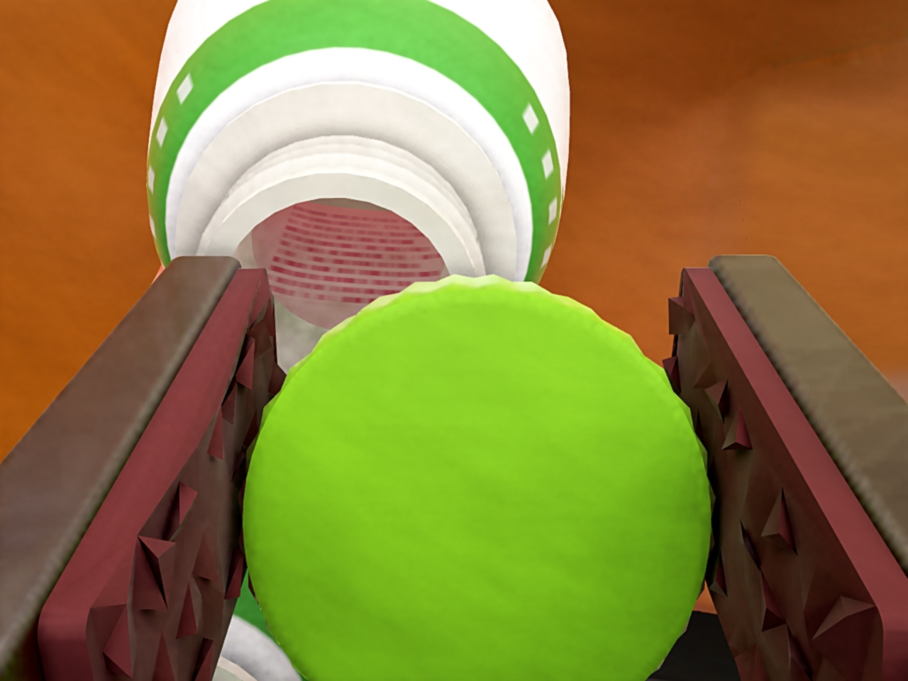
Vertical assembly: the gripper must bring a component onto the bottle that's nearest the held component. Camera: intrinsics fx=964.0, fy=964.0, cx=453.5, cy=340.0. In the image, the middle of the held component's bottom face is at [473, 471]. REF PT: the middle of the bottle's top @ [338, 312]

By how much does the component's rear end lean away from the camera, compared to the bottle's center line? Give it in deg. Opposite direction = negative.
-20
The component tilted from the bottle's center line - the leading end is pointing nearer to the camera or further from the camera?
Further
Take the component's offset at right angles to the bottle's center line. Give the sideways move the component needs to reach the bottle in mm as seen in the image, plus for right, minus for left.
-11.2 mm
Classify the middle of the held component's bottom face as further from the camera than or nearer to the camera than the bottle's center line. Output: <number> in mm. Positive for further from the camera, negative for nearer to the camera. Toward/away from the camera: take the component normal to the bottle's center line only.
8.6
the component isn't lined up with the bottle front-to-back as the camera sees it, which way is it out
back, away from the camera
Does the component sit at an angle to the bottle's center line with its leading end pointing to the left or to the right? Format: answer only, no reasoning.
Right
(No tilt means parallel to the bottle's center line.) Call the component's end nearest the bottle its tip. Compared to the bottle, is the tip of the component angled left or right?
Right.
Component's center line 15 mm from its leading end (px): [476, 520]
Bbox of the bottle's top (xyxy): [194, 172, 480, 436]
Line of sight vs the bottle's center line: 23°
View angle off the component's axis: 12°
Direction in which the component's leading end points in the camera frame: [0.01, -0.07, 1.00]
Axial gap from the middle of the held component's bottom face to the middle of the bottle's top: 12.5 mm
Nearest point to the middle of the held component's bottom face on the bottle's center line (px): [328, 375]
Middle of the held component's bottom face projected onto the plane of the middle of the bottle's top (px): [464, 399]
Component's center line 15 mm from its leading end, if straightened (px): [488, 593]
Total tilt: 20°
